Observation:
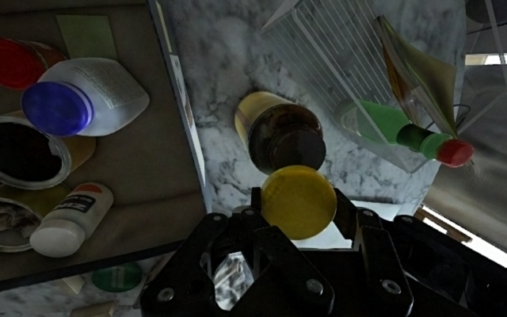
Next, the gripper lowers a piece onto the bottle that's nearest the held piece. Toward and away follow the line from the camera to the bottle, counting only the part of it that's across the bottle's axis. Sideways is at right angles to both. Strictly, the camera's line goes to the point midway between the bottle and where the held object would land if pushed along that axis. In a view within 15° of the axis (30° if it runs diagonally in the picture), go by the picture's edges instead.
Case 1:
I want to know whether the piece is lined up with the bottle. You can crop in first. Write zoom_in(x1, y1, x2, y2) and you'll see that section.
zoom_in(170, 80, 360, 270)
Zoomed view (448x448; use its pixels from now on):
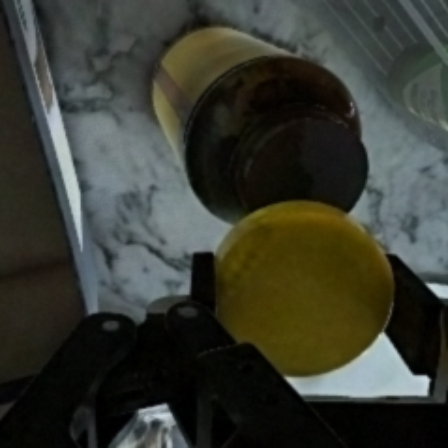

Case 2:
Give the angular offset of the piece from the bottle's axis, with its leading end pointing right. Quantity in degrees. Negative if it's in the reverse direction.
+5

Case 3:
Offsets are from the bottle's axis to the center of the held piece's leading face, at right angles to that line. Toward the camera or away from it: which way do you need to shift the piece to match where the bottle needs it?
Toward

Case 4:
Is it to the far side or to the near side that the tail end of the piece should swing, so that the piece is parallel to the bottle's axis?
Far side

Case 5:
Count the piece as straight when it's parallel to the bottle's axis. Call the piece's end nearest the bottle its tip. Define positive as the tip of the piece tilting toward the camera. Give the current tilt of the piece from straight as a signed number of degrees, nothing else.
-15

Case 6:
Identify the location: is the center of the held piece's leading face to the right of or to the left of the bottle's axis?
Left

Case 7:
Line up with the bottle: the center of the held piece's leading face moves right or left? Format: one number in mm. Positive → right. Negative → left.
+25.8

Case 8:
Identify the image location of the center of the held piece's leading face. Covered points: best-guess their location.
(293,280)

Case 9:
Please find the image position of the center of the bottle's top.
(308,183)

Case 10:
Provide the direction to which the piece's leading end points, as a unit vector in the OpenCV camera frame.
[0.03, -0.28, 0.96]

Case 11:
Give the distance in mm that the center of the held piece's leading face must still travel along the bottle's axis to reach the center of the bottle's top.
30.5 mm

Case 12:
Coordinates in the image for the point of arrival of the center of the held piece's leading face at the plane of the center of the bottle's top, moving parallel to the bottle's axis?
(263,234)

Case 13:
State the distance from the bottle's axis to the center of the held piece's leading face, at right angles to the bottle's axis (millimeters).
26.5 mm
